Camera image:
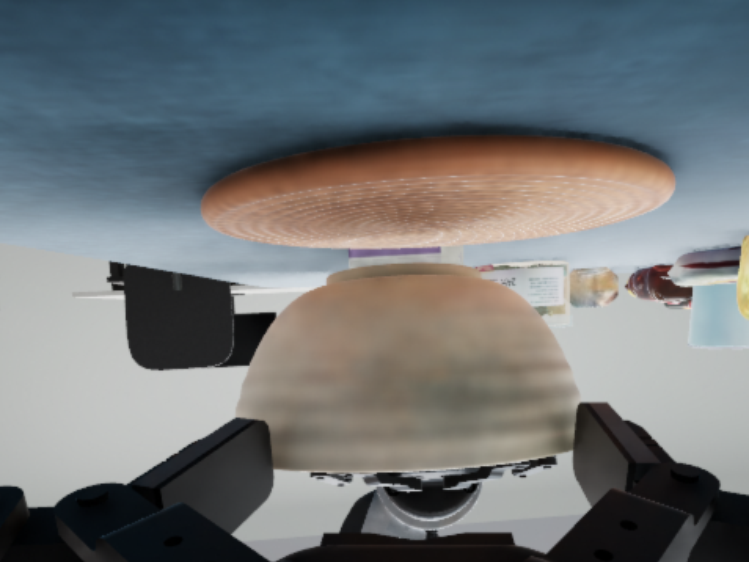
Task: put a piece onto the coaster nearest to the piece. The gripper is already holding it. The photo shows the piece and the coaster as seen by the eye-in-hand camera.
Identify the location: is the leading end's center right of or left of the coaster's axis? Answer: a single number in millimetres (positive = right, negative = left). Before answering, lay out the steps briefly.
Leading end at (403, 276), coaster at (434, 225)
Gap along the axis ≈ 18.2 mm
Pushed straight on, it lands at (401, 223)
Its miss has a component of 33.6 px left
Scale that way ≈ 2.85 px/mm
Offset = 33.6 / 2.85 = 11.8 mm
=> -11.8

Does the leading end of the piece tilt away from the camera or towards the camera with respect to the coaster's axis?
Away

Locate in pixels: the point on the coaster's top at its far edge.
(431, 247)

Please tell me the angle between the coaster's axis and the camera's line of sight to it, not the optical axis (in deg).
82 degrees

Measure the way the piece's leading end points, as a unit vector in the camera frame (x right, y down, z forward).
[-0.05, -1.00, 0.00]
